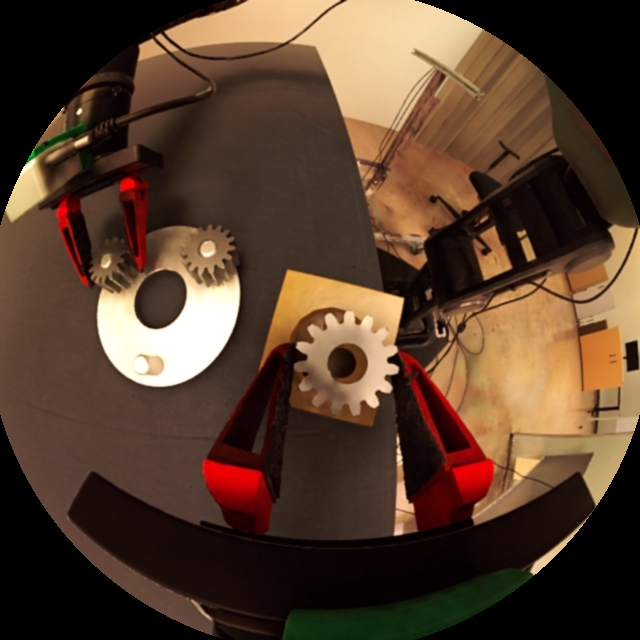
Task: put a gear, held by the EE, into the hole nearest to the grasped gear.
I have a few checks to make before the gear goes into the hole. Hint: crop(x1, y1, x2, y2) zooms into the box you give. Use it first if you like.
crop(240, 280, 430, 470)
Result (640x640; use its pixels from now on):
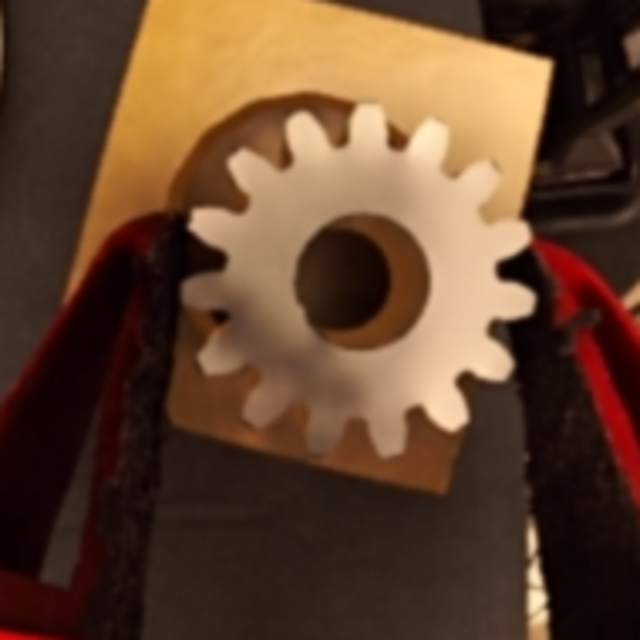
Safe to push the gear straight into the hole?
Not yet. Swing the gear's rear end 5° to the left and 3° toward the bottom of the picture, pivoting on its leading end. Shift the gear 6 mm to the left and 7 mm toward the top of the picture. Then guide it straight in.
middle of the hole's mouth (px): [303, 232]
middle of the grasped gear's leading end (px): [339, 280]
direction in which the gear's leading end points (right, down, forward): [-0.02, 0.18, 0.98]
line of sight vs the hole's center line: 2°
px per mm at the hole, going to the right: 6.5
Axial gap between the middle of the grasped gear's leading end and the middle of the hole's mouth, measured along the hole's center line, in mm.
Unclear when looking along the axis: roughly 1 to 14 mm. A look from the side would settle it.
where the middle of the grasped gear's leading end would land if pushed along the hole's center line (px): [339, 278]
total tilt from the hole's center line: 6°
